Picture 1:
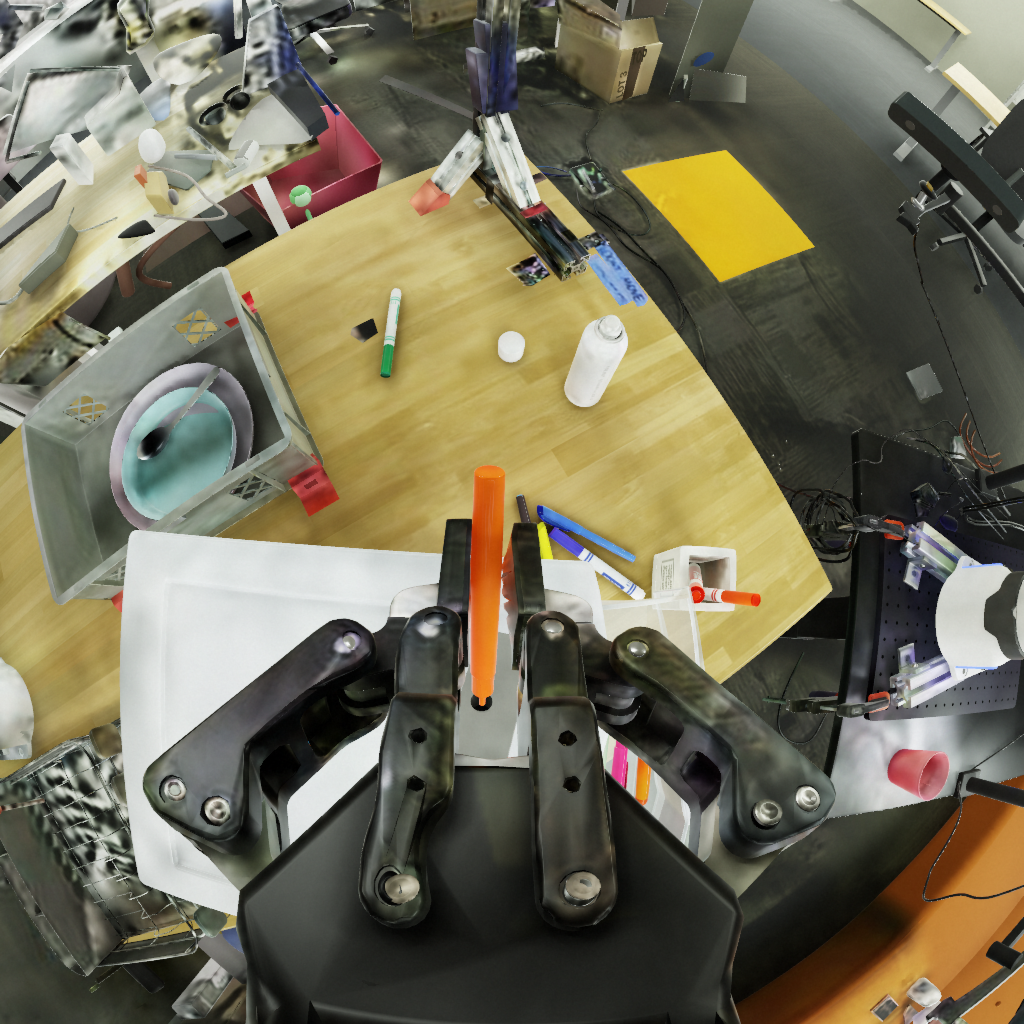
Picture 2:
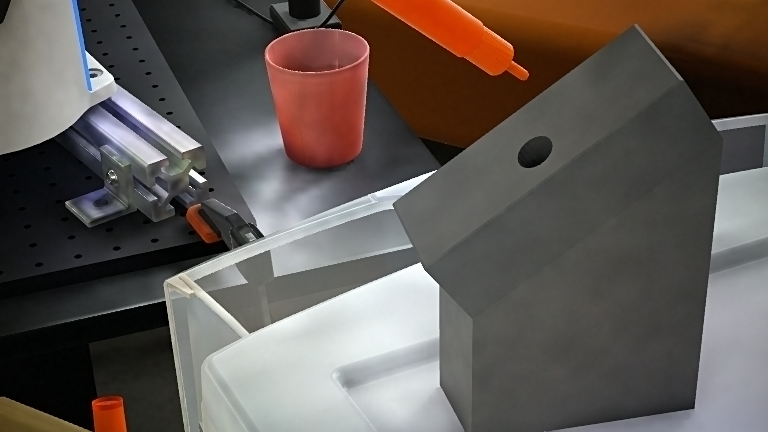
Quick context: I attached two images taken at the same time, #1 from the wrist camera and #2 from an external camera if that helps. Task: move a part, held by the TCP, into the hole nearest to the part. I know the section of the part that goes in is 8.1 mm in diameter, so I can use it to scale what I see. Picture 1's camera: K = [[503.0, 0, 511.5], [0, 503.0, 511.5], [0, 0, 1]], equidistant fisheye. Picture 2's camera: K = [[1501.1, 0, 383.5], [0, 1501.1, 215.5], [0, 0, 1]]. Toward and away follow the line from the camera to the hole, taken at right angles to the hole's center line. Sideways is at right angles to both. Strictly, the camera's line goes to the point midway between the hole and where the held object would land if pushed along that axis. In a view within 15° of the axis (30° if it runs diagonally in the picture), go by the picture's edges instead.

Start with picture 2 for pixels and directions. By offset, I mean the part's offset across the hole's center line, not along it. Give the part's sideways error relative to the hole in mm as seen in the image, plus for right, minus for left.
+9 mm
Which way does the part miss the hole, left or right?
right
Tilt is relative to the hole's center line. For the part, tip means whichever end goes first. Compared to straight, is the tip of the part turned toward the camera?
No
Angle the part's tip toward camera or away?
toward
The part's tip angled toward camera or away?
away
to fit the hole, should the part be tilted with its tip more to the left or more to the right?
left
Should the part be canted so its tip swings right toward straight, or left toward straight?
Left
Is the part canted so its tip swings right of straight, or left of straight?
Right
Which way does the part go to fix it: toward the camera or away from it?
Toward the camera, 2 mm.
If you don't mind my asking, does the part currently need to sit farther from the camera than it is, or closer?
closer
